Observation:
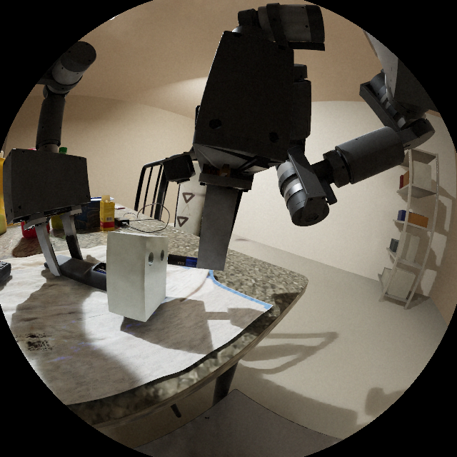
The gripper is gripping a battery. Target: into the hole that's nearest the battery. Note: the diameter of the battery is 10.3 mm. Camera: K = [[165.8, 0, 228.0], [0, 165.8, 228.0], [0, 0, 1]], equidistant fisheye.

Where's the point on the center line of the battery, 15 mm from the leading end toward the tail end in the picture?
[183, 261]
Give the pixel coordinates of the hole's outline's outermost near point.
[160, 255]
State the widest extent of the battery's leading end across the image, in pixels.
10
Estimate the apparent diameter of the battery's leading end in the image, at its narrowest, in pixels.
2
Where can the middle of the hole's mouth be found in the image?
[162, 255]
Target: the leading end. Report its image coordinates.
[168, 258]
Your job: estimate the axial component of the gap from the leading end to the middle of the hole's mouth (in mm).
6.9
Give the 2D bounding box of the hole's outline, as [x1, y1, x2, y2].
[160, 249, 164, 261]
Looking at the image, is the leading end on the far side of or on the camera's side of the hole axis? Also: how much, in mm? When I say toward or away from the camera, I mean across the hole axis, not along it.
Unclear from this view: probably between 13.0 mm to the camera's side and 1.0 mm to the far side. A closer look or another angle would help.
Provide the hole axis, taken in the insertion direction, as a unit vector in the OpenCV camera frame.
[-0.99, -0.10, -0.07]
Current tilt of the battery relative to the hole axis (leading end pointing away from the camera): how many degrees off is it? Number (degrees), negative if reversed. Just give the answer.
-7
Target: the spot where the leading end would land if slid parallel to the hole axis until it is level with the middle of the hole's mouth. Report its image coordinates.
[161, 258]
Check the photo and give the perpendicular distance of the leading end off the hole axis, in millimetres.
3.6
